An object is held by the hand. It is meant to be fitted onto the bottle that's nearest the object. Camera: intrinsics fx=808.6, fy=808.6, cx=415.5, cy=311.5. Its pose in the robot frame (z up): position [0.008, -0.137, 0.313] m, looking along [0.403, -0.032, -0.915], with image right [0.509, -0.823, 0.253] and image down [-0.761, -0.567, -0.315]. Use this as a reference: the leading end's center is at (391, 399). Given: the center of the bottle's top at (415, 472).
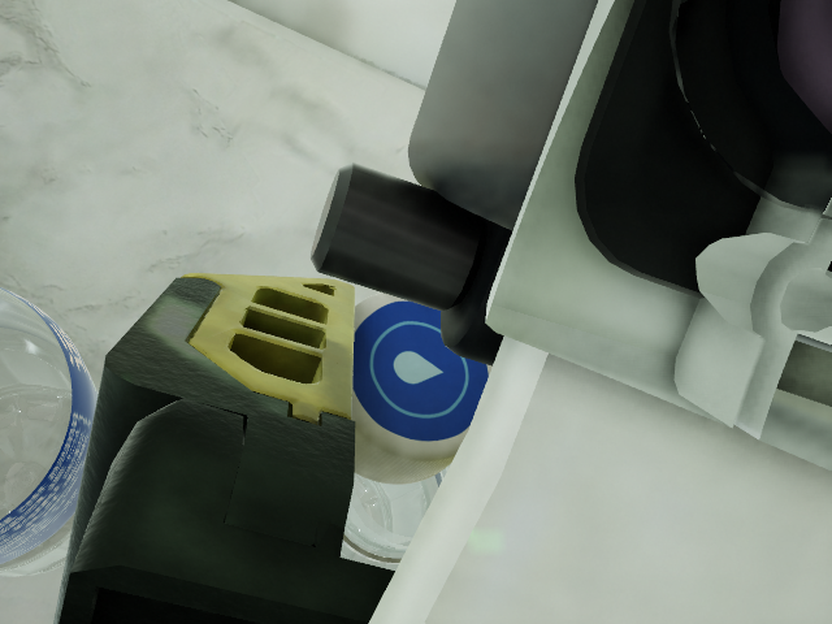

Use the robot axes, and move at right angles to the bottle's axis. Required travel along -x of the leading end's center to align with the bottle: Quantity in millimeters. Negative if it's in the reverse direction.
7.5
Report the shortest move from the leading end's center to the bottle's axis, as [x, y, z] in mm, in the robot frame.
[-7.5, -11.1, 0.0]
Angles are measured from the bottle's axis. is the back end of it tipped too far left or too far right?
right
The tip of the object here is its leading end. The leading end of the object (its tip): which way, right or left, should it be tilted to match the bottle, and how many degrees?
Right, 5°
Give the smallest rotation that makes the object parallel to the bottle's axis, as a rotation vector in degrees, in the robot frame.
[-1, -9, 0]
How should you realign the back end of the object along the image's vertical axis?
Tilt it down
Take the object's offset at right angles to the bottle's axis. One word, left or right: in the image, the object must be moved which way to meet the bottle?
right
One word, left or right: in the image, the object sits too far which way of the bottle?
left
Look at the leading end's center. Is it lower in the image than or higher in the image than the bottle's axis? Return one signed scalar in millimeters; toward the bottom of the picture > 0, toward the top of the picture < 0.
-12.2
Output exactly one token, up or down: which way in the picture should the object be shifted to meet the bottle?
down
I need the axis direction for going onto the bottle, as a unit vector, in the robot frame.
[0.00, 0.00, -1.00]
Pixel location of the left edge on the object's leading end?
(306, 391)
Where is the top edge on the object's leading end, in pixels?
(388, 321)
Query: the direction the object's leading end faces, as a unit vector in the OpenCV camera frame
[-0.34, 0.42, 0.84]
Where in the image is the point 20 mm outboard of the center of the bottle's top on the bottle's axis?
(447, 455)
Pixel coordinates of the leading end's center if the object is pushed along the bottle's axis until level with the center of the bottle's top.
(386, 403)
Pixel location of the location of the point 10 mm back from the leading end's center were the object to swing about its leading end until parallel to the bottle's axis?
(404, 386)
